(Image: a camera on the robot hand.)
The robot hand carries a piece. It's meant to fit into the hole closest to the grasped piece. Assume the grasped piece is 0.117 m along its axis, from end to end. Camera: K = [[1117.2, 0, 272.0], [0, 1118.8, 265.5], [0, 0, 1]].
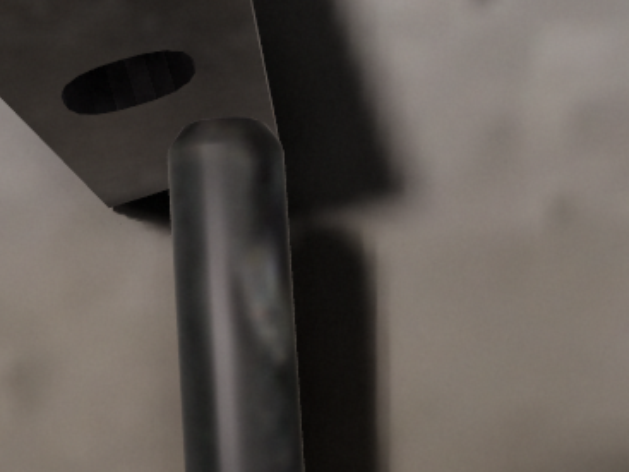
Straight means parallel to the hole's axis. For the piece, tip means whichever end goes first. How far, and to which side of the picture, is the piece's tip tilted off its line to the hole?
14° to the right
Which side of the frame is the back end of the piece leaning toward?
Left
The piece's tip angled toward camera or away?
toward
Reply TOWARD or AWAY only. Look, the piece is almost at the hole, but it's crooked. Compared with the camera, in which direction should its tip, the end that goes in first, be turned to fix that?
AWAY
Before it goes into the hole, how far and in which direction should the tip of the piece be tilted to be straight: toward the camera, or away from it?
5° away from the camera
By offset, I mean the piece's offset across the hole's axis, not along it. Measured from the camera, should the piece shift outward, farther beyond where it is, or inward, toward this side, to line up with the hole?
Inward
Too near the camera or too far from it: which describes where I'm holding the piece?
Too far from it.
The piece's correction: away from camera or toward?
Toward the camera.
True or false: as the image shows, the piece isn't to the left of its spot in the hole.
True
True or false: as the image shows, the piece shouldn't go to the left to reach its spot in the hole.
False
